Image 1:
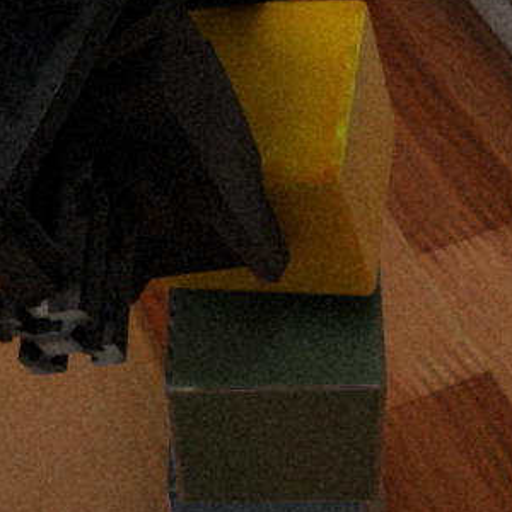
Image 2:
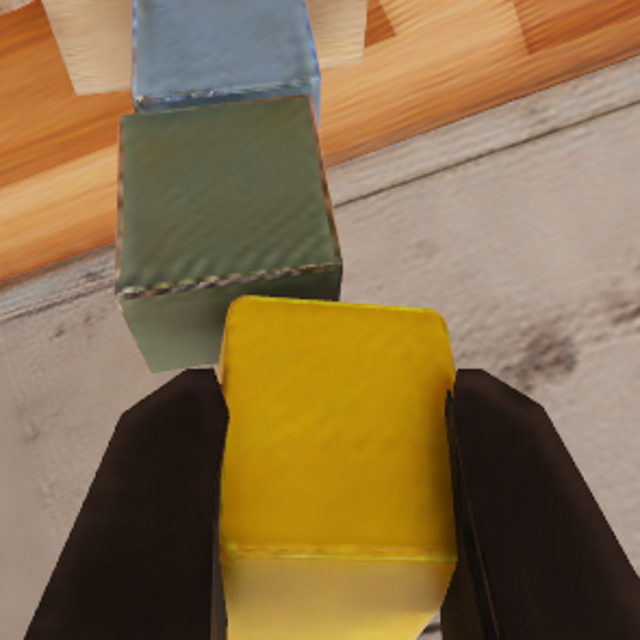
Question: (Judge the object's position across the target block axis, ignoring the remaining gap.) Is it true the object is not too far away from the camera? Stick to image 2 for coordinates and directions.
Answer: No
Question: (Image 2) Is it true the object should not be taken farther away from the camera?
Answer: Yes
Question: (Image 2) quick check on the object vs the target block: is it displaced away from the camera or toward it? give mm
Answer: away from the camera, 1.5 mm
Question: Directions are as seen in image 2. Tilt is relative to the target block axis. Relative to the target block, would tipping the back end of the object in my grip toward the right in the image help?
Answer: Yes
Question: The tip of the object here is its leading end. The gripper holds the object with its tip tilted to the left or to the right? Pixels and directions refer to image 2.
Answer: The tip is tilted to the right.
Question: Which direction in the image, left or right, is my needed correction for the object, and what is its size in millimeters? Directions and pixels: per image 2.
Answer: Left, 11.1 mm
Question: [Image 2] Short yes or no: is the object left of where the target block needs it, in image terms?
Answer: No
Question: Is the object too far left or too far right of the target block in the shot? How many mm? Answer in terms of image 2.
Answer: Right, 11.1 mm
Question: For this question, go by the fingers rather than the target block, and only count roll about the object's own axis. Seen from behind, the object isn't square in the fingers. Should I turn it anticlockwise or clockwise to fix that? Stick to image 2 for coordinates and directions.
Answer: anticlockwise
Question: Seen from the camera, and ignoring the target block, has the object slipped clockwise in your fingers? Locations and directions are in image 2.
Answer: Yes
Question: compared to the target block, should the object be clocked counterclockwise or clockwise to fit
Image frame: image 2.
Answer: counterclockwise
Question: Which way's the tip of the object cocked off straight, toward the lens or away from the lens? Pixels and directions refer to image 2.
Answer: Away
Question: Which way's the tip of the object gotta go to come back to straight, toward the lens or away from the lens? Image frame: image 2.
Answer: Toward
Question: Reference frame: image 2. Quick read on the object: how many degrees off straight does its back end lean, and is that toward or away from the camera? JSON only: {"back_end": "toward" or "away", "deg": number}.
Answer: {"back_end": "toward", "deg": 10.6}
